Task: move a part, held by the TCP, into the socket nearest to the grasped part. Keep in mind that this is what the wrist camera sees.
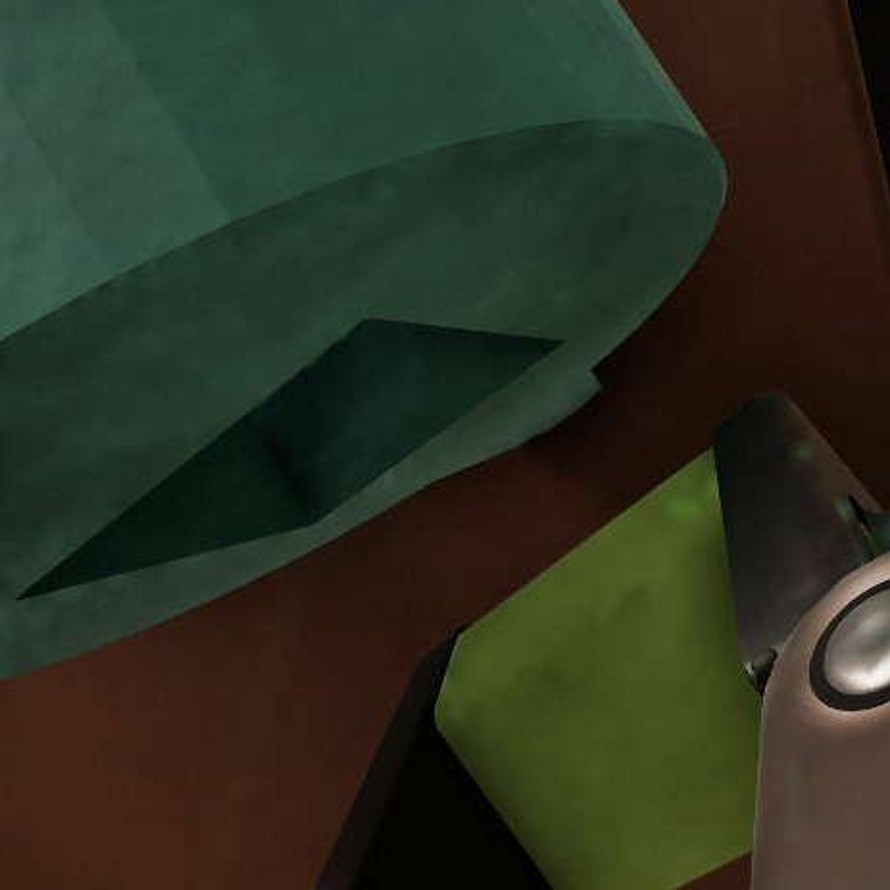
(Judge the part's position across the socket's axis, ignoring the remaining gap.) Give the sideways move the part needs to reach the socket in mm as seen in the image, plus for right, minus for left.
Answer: -17.0 mm
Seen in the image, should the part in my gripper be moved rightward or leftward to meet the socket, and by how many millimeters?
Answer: Leftward, 17.0 mm
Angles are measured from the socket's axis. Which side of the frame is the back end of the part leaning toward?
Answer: Right
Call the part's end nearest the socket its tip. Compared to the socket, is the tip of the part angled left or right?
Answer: Left.
